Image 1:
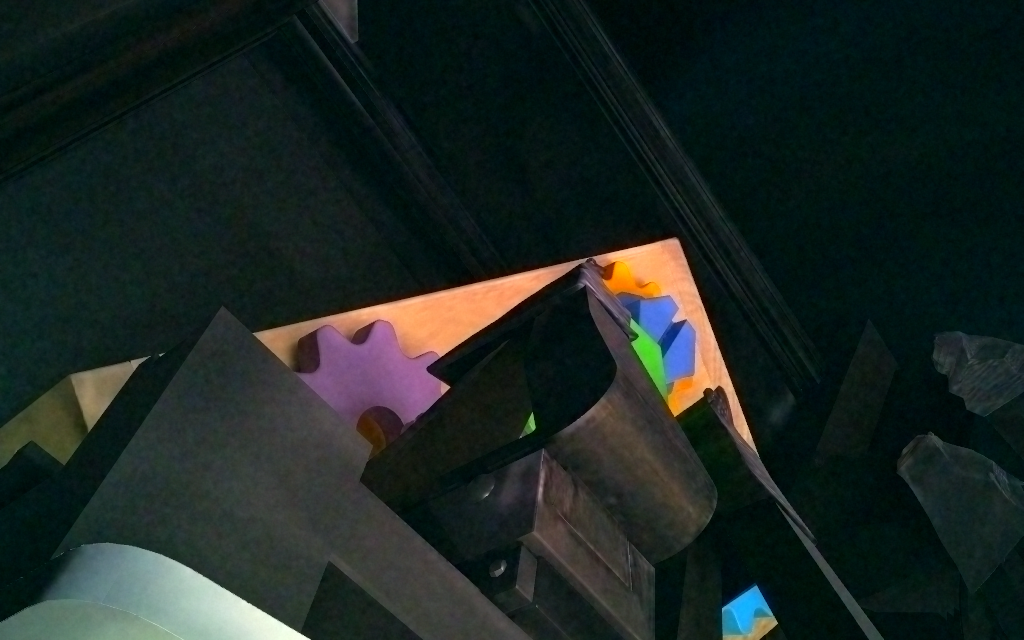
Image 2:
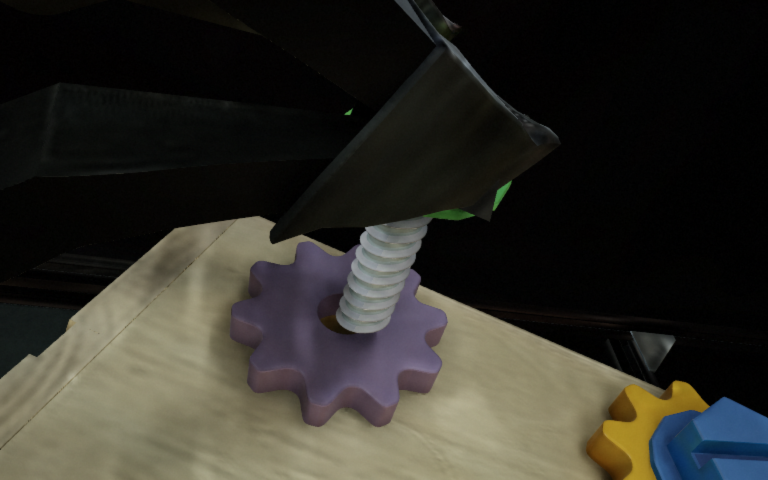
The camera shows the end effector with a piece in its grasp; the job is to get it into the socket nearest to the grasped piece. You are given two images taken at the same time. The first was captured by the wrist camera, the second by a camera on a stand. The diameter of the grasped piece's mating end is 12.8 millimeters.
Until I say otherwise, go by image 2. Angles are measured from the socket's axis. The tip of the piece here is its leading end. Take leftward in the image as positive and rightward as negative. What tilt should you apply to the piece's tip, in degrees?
-3°

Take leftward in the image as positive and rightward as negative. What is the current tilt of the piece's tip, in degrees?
3°

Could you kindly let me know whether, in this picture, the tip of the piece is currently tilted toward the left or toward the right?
The tip is tilted toward the left.

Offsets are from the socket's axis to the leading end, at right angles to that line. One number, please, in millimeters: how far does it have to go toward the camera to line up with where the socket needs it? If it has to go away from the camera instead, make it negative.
-5 mm

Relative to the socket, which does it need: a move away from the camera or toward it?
away

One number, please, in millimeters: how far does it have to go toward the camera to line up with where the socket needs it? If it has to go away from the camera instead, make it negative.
-5 mm

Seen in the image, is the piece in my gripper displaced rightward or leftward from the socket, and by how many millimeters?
Rightward, 4 mm

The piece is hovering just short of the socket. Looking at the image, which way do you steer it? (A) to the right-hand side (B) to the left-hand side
B
